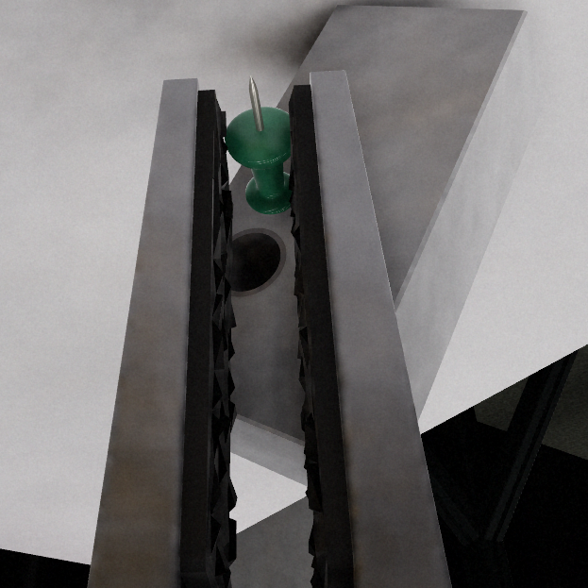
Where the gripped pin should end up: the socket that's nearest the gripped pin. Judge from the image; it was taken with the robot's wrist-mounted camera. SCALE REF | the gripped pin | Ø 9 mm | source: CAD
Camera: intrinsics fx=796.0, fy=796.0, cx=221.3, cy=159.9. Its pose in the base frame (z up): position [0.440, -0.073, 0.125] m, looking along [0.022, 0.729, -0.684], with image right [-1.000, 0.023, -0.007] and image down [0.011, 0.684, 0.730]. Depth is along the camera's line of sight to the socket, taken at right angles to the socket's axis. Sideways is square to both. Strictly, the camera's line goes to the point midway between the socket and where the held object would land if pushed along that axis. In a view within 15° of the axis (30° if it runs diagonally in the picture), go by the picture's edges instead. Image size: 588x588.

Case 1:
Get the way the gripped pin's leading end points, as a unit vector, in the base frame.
[-0.14, 0.99, -0.06]
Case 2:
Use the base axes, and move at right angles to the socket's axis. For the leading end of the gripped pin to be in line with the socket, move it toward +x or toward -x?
+x
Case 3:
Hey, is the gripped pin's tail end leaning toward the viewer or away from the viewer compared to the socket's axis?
Toward
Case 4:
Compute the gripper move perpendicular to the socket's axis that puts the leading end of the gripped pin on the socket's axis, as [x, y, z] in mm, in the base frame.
[8.6, 3.4, -1.5]
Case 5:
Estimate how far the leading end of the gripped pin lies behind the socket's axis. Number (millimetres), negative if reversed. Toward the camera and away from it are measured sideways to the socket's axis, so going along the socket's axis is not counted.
-5
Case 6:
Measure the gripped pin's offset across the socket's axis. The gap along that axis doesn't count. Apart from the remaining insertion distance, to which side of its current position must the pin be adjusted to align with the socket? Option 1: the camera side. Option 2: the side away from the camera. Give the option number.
2
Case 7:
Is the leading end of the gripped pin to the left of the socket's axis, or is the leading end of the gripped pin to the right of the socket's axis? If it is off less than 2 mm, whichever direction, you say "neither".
Right
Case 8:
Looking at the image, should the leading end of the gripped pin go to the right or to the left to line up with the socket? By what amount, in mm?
8 mm left
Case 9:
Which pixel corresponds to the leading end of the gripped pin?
(272, 193)
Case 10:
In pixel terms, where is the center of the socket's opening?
(248, 261)
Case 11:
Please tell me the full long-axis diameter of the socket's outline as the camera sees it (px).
69
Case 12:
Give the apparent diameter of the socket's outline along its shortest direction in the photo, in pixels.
53
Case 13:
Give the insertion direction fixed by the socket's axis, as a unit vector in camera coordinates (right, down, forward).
[0.39, 0.63, 0.67]
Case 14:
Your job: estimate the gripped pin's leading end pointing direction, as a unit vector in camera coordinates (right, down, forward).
[0.16, 0.63, 0.76]
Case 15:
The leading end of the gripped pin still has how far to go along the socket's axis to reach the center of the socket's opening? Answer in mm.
15 mm
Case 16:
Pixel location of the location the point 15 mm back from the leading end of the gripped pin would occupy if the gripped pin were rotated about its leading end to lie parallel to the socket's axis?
(228, 118)
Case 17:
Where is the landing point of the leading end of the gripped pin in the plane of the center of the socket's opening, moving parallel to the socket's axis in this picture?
(307, 255)
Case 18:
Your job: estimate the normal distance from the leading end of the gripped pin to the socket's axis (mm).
9
